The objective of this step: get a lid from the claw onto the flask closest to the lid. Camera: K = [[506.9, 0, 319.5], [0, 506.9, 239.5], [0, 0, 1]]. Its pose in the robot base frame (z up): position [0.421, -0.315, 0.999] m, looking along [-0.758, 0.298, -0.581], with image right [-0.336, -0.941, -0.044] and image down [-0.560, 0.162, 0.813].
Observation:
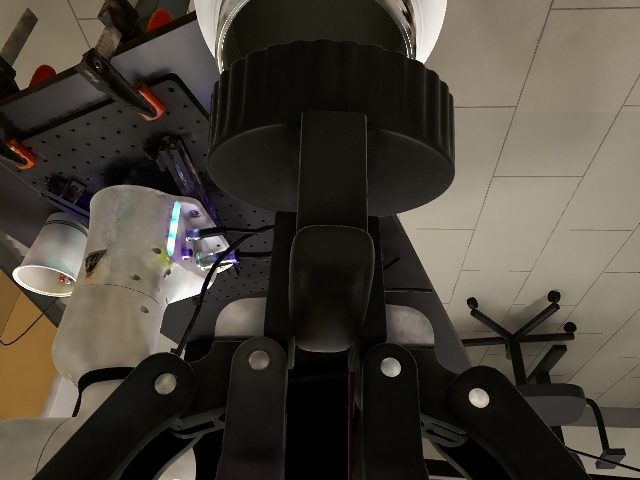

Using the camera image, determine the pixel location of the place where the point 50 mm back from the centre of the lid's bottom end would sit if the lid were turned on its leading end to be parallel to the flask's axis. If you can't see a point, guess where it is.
(325, 254)
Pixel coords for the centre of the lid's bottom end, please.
(331, 113)
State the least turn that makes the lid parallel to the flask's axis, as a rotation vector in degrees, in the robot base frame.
[7, 18, 0]
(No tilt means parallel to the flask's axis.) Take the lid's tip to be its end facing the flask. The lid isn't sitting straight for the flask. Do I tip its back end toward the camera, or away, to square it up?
Toward
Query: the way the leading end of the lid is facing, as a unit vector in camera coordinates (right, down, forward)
[0.06, -0.96, 0.28]
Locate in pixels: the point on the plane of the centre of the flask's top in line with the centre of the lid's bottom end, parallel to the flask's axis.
(333, 70)
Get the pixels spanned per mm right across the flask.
3.2
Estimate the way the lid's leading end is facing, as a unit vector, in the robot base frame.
[0.30, -0.13, -0.94]
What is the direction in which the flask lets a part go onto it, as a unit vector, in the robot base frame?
[0.00, 0.00, -1.00]
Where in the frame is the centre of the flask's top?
(314, 70)
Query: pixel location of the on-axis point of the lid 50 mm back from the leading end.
(321, 280)
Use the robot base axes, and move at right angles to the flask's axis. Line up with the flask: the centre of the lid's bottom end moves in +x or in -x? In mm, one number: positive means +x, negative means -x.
2
